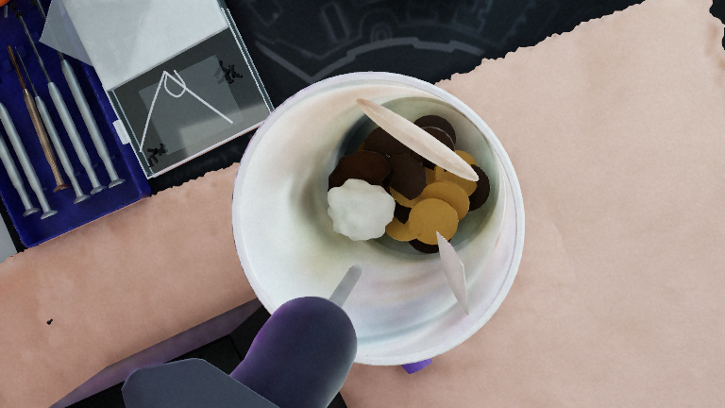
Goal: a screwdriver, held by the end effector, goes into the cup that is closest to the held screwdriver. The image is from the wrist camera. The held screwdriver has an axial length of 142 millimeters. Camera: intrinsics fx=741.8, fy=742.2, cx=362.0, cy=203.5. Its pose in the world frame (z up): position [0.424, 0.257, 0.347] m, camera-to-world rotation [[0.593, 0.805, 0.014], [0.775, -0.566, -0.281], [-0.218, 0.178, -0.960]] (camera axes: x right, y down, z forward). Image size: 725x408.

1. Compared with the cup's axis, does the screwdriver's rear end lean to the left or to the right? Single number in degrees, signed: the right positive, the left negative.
2.3

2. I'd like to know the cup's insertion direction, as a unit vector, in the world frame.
[0.00, 0.00, -1.00]

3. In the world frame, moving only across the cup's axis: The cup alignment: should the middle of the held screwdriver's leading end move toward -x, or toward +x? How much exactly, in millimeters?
-x, 7.4 mm

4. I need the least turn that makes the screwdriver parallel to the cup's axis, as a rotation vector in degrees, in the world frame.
[1, -3, 0]

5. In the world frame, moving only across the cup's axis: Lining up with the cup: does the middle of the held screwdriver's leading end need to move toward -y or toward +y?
+y

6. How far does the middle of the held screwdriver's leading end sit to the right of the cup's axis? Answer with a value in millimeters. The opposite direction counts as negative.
-1.0

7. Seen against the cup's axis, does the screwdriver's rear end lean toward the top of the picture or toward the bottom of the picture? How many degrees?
down, 2.0°

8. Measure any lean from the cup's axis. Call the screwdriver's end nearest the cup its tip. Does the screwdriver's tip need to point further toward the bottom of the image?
Yes

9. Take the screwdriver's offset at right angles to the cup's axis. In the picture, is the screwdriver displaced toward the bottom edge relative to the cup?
Yes

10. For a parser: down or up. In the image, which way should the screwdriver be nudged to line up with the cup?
up

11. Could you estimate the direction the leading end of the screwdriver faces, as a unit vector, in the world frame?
[-0.05, -0.01, -1.00]
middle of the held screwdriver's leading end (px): (359, 265)
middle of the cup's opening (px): (371, 224)
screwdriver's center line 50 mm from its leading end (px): (320, 327)
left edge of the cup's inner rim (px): (236, 218)
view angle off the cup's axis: 16.9°
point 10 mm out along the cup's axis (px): (364, 231)
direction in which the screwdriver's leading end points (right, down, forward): [0.18, -0.21, 0.96]
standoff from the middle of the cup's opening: 11.7 mm
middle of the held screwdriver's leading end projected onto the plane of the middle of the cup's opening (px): (367, 255)
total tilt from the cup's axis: 3.0°
